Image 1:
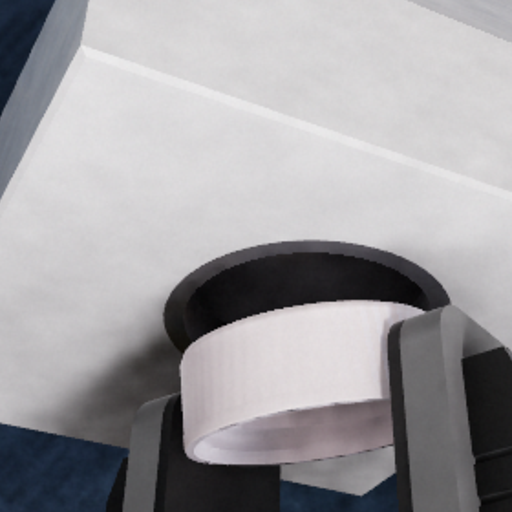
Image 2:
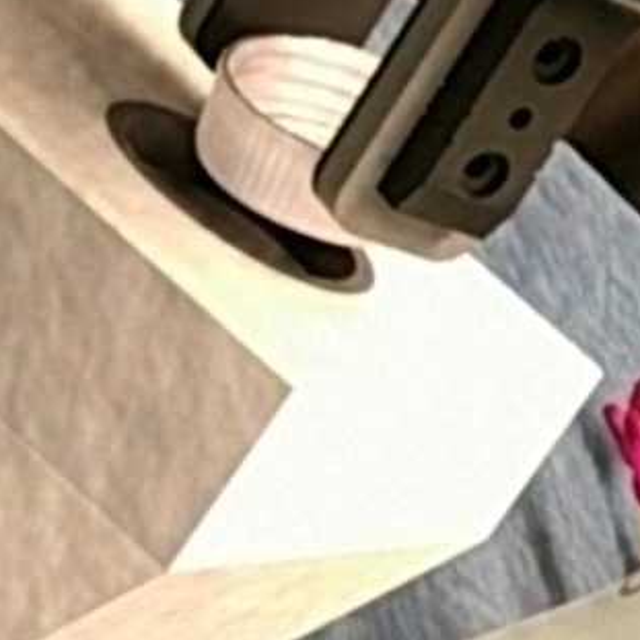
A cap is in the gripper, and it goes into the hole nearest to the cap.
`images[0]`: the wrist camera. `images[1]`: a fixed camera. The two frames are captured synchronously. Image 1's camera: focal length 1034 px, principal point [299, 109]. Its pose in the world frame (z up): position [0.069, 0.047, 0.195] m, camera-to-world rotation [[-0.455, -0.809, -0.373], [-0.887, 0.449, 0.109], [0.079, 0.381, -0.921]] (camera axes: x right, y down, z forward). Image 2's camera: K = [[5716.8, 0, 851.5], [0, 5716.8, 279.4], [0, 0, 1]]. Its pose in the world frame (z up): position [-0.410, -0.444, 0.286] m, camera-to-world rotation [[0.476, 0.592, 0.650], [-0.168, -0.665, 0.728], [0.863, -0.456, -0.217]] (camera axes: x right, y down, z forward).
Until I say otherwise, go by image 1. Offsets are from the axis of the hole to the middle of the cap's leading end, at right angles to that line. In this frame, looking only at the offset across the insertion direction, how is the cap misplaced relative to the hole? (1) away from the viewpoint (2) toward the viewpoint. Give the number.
2
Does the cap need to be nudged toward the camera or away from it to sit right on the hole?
Away from it
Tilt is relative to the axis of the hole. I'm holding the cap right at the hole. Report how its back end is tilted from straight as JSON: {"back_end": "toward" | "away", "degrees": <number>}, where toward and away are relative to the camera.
{"back_end": "away", "degrees": 13}
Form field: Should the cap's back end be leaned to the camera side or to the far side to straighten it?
The back end should be leaned 13° to the camera side.
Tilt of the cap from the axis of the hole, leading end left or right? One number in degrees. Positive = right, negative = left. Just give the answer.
-7
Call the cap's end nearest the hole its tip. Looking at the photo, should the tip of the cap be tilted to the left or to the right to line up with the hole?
To the right.
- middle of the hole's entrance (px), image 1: [308, 322]
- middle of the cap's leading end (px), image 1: [308, 341]
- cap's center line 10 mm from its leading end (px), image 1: [320, 423]
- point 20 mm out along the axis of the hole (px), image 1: [310, 469]
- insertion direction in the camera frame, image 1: [-0.01, -0.74, 0.67]
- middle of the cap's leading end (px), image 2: [320, 184]
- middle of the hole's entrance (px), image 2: [241, 196]
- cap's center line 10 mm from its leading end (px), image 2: [347, 112]
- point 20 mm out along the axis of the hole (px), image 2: [332, 63]
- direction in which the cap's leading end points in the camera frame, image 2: [-0.36, 0.85, 0.39]
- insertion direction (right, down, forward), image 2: [-0.57, 0.79, 0.24]
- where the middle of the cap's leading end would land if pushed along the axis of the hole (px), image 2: [290, 228]
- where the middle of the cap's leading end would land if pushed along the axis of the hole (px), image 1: [307, 294]
